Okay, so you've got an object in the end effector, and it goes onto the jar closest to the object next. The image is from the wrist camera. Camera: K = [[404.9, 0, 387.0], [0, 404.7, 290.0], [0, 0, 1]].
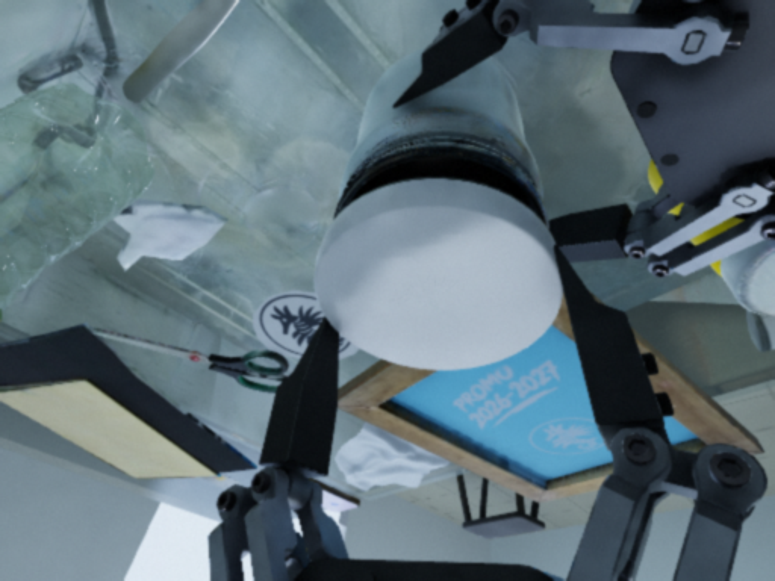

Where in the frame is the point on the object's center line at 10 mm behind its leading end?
(433, 300)
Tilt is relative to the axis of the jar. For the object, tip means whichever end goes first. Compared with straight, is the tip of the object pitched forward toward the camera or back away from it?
The tip is pitched forward toward the camera.
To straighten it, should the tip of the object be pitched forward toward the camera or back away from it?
The tip should be pitched back away from the camera.
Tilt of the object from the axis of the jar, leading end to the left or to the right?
Right
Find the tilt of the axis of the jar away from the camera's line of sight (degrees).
38 degrees
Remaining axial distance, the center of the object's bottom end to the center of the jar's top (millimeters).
16.1 mm
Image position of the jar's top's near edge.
(439, 151)
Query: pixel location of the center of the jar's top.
(436, 253)
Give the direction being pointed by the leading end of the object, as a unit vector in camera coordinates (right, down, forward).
[0.12, -0.73, 0.68]
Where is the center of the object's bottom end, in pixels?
(434, 280)
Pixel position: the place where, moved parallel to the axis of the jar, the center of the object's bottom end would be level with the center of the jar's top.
(435, 253)
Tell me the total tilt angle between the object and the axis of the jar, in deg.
4 degrees
